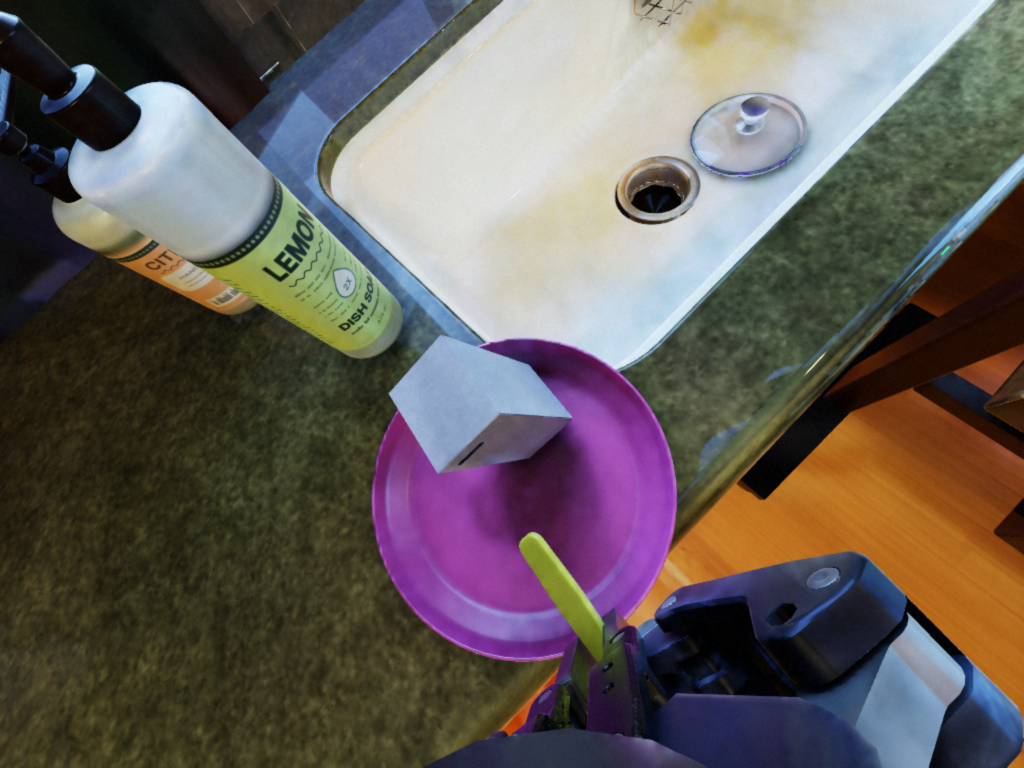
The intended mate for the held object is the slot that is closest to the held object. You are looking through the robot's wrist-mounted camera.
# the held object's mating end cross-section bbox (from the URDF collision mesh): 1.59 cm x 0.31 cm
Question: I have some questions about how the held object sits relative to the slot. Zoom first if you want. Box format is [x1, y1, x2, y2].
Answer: [400, 430, 680, 710]
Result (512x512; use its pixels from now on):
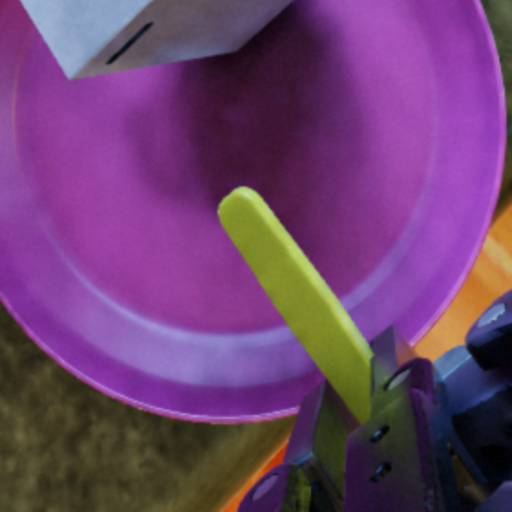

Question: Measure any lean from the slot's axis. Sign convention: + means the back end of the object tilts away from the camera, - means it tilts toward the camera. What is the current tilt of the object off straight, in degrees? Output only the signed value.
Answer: +4

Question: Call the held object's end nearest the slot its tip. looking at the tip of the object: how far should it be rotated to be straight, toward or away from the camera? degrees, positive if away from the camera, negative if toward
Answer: +4°

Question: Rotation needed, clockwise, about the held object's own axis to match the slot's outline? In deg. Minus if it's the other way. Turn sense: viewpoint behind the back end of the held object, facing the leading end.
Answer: 23
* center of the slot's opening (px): (129, 43)
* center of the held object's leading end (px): (229, 194)
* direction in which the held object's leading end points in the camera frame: [-0.59, -0.74, 0.31]
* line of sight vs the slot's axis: 73°
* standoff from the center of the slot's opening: 42 mm
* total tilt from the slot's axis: 4°
